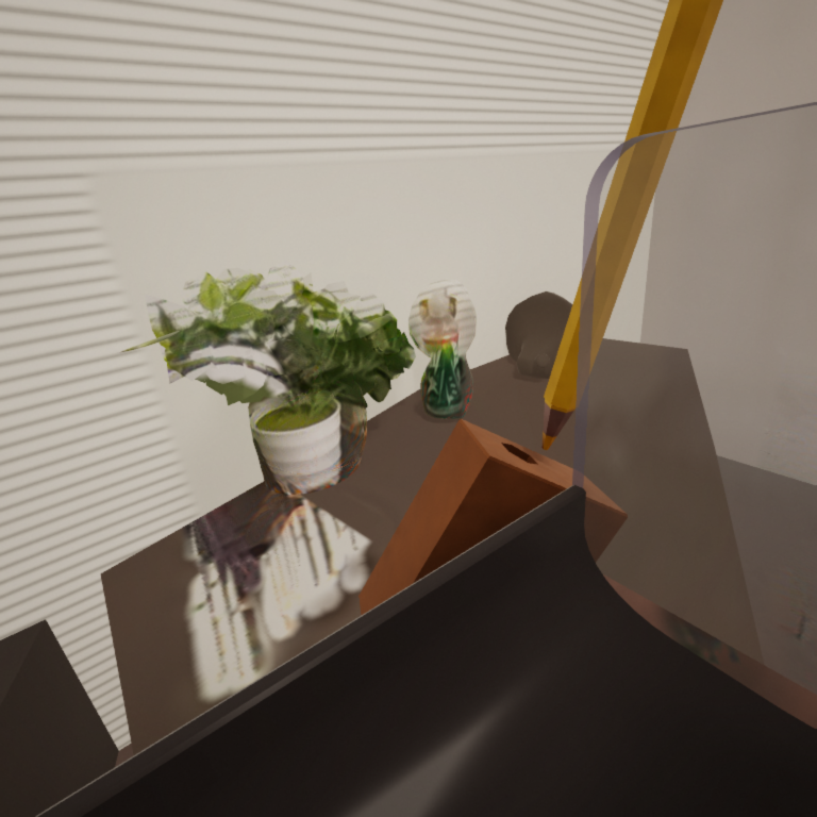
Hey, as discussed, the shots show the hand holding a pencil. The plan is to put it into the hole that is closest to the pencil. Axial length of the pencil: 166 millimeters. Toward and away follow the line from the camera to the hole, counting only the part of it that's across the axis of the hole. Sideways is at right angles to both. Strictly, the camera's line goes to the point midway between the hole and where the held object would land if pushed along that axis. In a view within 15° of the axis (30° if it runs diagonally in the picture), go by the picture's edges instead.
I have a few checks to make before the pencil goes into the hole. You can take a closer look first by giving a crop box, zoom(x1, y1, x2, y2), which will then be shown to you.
zoom(480, 330, 650, 500)
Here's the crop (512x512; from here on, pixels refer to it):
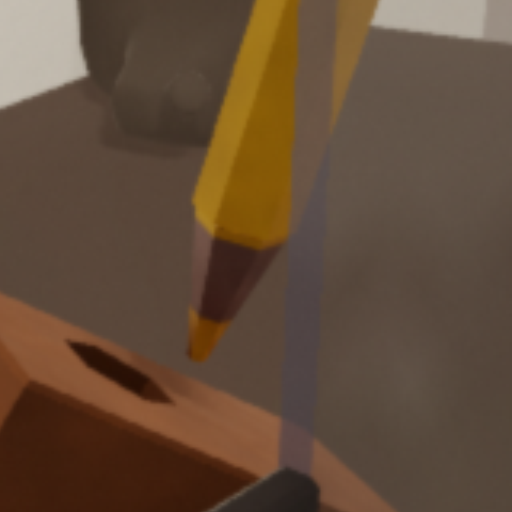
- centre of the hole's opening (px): (119,372)
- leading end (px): (196,357)
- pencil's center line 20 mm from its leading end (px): (278,114)
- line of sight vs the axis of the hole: 78°
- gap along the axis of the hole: 0.0031 m
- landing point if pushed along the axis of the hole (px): (174,392)
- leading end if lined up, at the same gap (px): (141,336)

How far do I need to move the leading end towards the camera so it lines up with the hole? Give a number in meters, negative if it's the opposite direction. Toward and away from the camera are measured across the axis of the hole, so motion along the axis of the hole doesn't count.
0.0044

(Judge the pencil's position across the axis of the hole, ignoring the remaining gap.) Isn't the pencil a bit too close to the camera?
No

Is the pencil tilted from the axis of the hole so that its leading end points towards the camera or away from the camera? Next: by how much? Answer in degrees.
away, 18°

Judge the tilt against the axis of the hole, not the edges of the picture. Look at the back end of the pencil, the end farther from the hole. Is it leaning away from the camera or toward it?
Toward it

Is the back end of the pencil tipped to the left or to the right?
left

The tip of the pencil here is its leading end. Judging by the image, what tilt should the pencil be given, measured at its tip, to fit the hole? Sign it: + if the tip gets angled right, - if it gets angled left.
-12°

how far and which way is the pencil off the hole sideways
4.1 mm right

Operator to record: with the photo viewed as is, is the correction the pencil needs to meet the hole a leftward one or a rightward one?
Leftward
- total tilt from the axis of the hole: 21°
